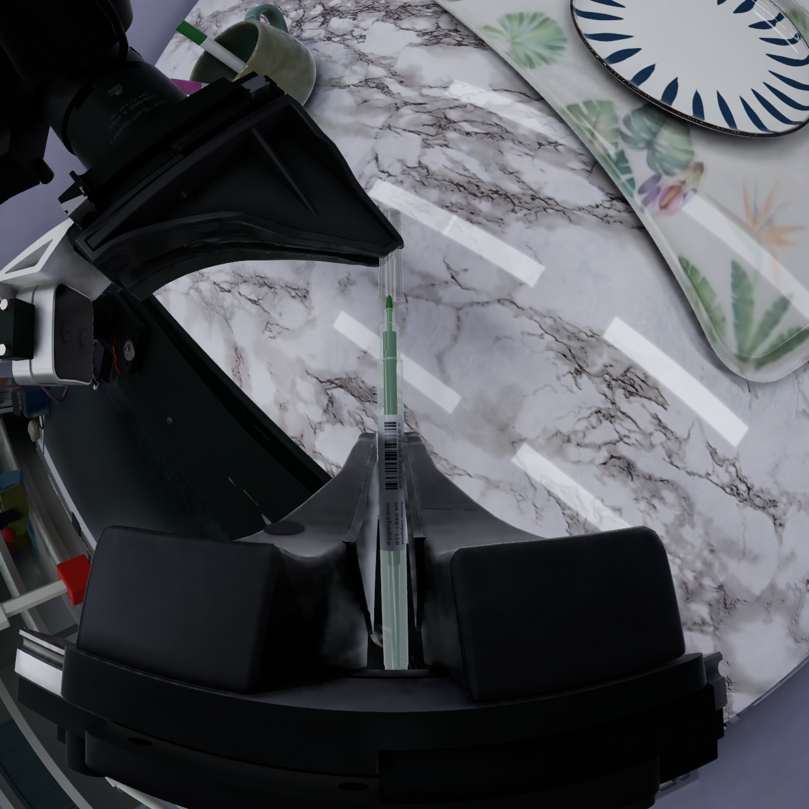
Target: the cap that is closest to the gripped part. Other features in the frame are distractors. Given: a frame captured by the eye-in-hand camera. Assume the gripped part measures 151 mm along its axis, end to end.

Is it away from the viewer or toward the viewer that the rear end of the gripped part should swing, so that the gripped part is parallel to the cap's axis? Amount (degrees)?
away, 8°
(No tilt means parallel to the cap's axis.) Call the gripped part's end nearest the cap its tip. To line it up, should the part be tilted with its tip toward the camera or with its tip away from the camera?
Tilt it 8° with its tip toward the camera.
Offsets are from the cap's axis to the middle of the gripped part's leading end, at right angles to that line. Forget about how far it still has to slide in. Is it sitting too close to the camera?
Yes
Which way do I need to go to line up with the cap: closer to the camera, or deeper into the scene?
Deeper into the scene.
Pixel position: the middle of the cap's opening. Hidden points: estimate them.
(390, 299)
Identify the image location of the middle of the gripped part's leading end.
(389, 294)
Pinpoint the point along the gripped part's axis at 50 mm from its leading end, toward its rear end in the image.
(390, 420)
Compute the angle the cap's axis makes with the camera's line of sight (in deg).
76°
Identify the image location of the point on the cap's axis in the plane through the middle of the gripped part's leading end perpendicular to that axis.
(390, 299)
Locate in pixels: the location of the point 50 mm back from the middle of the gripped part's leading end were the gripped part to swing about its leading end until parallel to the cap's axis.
(391, 421)
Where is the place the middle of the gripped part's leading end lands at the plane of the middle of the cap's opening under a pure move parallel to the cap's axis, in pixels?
(389, 294)
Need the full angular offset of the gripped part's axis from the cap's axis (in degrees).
8°
